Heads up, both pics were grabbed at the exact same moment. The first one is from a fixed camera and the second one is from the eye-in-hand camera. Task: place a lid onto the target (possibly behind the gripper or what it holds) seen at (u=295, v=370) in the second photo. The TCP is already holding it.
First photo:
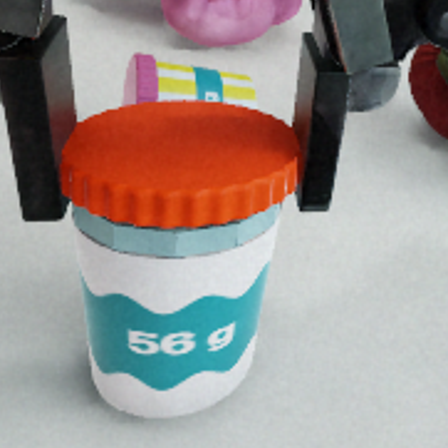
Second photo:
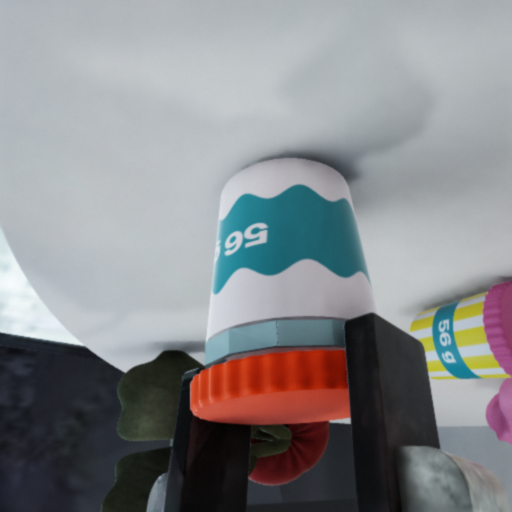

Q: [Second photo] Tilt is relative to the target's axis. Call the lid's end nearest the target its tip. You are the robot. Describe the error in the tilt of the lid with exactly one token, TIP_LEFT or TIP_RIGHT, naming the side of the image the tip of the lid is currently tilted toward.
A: TIP_LEFT
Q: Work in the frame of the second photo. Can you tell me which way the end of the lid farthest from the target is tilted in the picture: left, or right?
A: Right
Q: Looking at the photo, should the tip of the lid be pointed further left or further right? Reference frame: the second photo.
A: It should be pointed further right.
